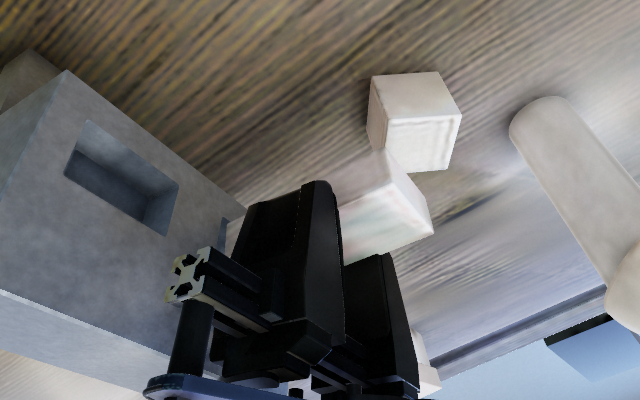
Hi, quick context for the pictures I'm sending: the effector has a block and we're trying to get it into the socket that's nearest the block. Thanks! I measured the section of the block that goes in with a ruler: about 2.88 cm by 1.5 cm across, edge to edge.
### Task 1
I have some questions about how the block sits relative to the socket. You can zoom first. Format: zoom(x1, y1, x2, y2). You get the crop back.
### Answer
zoom(110, 60, 450, 400)
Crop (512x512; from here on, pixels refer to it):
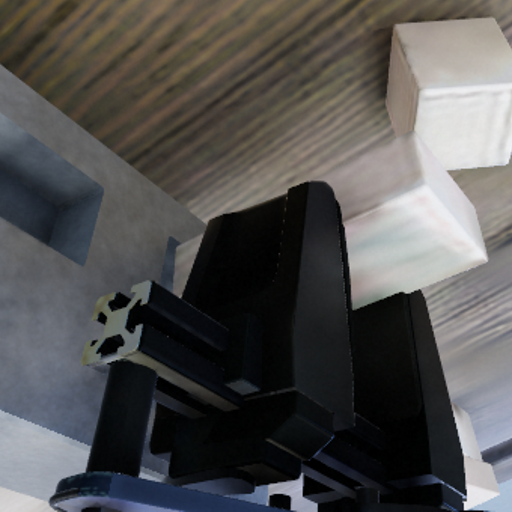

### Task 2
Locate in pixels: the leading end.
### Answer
[215, 302]

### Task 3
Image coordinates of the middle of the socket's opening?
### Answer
[211, 304]

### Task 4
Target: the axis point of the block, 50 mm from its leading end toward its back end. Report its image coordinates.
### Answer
[410, 216]

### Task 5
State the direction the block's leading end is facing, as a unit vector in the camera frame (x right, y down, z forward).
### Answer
[-0.84, 0.39, 0.38]

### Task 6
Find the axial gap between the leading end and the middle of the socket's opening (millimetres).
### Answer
1.3 mm

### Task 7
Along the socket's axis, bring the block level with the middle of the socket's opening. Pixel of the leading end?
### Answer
[211, 304]

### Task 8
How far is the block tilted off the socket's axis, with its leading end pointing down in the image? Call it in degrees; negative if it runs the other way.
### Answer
5.9

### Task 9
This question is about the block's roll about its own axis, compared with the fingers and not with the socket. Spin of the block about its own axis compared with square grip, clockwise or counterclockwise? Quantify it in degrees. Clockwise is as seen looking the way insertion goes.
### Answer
counterclockwise, 0.7°

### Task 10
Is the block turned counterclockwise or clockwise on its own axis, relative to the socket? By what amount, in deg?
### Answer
clockwise, 0.3°

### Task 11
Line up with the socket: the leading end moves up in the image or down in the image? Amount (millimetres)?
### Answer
down, 0.1 mm

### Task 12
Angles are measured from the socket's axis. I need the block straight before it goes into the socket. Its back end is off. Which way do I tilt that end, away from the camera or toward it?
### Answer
Toward the camera.
